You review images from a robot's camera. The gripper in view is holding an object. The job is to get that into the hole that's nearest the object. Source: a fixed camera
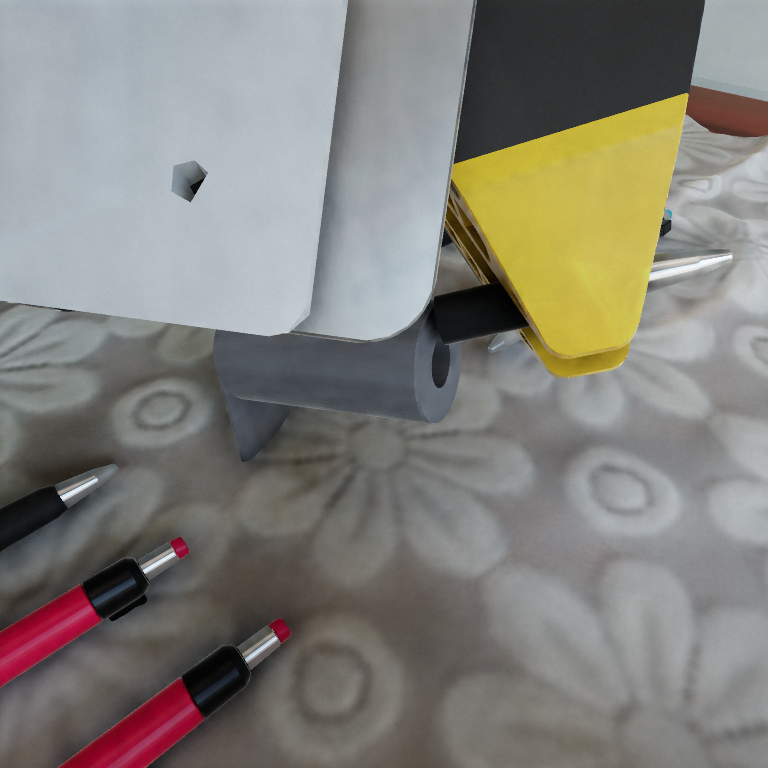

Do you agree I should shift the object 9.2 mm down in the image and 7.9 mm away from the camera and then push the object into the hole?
No. Tilt the object's back end 15° down in the image and 11° toward the camera, pivoting on its leading end. Then make that move, and push it straight in.

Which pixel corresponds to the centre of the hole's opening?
(441, 362)

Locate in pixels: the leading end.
(440, 320)

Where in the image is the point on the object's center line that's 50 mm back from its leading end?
(699, 262)

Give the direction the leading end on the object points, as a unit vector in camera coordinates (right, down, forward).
[-0.94, 0.19, 0.29]

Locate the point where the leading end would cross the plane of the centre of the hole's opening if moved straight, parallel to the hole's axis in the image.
(431, 320)

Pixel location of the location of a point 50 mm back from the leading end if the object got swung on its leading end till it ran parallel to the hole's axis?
(710, 332)
